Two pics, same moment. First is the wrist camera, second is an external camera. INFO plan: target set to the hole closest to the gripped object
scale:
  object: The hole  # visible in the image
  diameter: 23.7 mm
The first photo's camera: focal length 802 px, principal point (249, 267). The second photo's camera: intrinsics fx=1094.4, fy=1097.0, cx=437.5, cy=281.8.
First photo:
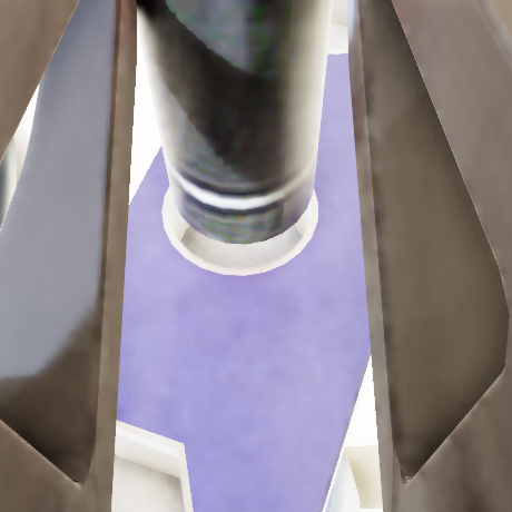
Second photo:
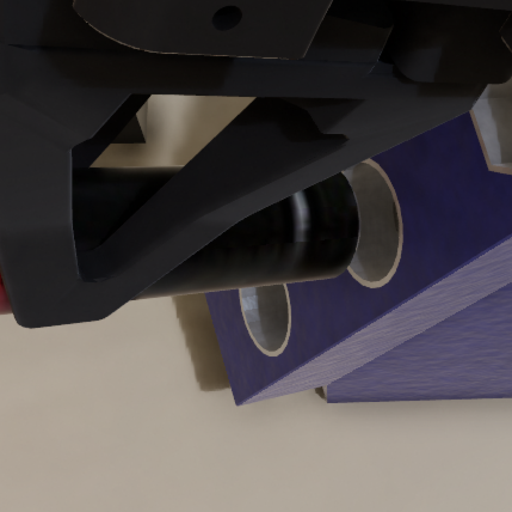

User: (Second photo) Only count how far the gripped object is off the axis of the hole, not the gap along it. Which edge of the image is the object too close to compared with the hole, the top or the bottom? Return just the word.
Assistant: top

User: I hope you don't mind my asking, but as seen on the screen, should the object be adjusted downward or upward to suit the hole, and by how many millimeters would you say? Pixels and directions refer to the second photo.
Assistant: Downward, 1.4 mm

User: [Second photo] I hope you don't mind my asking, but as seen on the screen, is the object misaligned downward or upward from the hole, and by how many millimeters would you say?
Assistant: Upward, 1.4 mm

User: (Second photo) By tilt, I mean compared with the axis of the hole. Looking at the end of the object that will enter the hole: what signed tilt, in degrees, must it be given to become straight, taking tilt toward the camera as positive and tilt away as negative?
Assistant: 5°

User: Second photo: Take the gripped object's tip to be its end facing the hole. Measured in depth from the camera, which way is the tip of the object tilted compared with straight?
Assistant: Away from the camera

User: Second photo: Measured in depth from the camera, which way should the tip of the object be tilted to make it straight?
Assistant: Toward the camera

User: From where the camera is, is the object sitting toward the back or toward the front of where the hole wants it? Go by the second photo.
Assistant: front

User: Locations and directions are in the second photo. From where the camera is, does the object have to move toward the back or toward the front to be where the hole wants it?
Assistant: back

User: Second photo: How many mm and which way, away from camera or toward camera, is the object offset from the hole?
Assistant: 0.9 mm toward the camera.

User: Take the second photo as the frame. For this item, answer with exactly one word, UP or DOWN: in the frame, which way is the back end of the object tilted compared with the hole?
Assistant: UP

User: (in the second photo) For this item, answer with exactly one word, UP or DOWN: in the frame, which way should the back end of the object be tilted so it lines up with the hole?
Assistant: DOWN
